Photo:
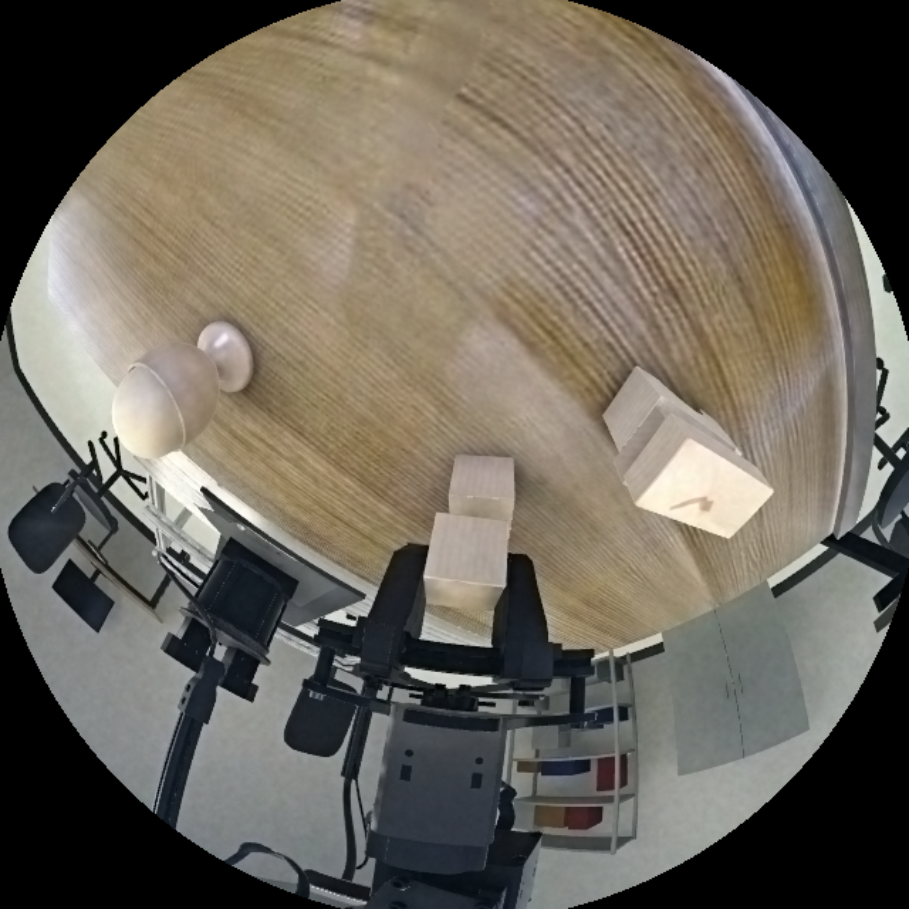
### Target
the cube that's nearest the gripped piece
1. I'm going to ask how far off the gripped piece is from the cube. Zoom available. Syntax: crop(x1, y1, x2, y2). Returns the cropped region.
crop(370, 430, 570, 630)
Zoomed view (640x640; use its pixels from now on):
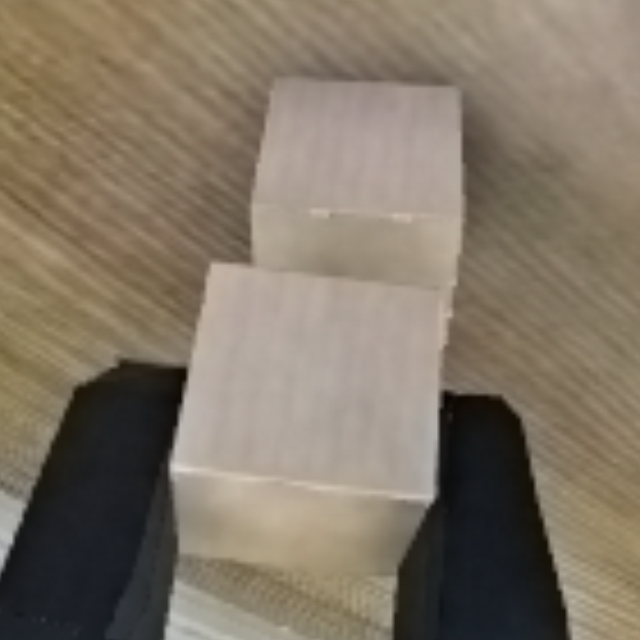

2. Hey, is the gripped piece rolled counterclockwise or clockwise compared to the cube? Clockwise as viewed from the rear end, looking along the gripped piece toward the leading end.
clockwise

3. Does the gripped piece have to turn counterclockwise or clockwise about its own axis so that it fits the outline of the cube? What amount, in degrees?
5.6 degrees counterclockwise

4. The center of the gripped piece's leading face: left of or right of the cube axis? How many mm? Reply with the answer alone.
4.5 mm left

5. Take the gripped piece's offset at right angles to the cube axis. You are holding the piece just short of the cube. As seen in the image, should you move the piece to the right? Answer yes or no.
Yes

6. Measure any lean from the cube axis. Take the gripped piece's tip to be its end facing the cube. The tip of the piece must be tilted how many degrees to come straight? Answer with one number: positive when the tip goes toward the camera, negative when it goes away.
-6.7°

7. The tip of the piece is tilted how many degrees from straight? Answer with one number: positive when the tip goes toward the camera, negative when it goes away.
+6.7°

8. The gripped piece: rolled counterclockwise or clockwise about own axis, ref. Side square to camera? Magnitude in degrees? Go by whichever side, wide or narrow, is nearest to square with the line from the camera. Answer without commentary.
2.0 degrees clockwise

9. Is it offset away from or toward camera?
Toward

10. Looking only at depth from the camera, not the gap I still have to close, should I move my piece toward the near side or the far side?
Toward the far side.
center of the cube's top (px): (354, 284)
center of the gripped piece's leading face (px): (316, 331)
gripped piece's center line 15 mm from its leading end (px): (305, 429)
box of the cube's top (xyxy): [248, 206, 466, 351]
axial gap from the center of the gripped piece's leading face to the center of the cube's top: 13.5 mm
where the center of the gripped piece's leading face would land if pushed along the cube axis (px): (325, 257)
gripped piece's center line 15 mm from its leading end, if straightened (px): (305, 422)
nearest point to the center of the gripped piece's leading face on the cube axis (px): (347, 357)
